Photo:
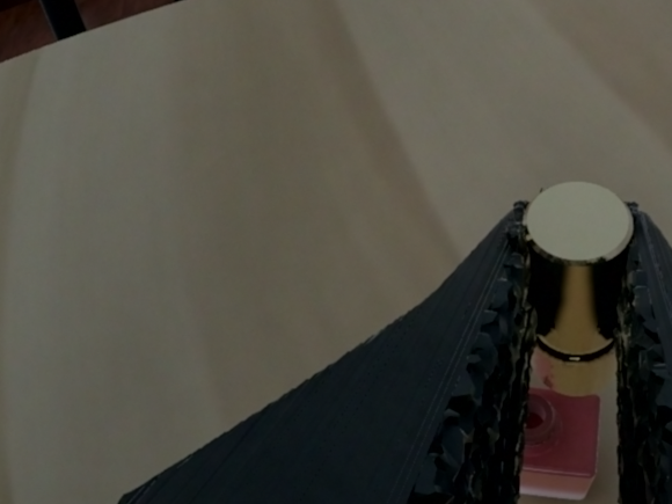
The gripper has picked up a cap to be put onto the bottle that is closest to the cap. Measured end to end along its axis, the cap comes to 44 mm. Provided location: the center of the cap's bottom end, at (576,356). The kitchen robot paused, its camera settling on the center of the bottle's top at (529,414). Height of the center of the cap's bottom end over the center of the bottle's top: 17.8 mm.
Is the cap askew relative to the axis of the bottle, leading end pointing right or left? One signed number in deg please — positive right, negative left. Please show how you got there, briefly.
Leading end at (576,356)
30 mm back along its center line: (577,273)
If it were straight, that would be at (588,284)
The difference has a component of 12.2 px left
At about 6.58 px/mm, that's 12.2 / 6.58 = 1.9 mm
Its rear end leans asin(1.9 / 30) = 4° that way, so its leading end points right
Answer: 4

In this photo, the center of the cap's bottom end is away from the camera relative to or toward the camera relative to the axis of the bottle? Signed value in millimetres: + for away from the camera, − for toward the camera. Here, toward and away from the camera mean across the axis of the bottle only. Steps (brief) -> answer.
Leading end at (576,356), bottle at (529,414)
Gap along the axis ≈ 17.8 mm
Pushed straight on, it lands at (571,385)
Its miss has a component of 32.5 px away from the camera
Scale that way ≈ 4.2 px/mm
Offset = 32.5 / 4.2 = 7.7 mm
Answer: 7.7

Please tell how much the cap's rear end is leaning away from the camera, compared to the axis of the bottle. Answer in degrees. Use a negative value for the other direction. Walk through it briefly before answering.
If it were straight, the cap would be seen about 22° from end-on
It's seen about 26° from end-on
Its rear end leans 26 - 22 = 4° away from the camera, so its leading end points toward the camera
Answer: 4

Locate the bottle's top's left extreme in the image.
(504,411)

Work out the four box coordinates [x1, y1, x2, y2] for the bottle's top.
[505, 392, 553, 436]

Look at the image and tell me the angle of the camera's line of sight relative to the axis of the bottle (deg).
16°
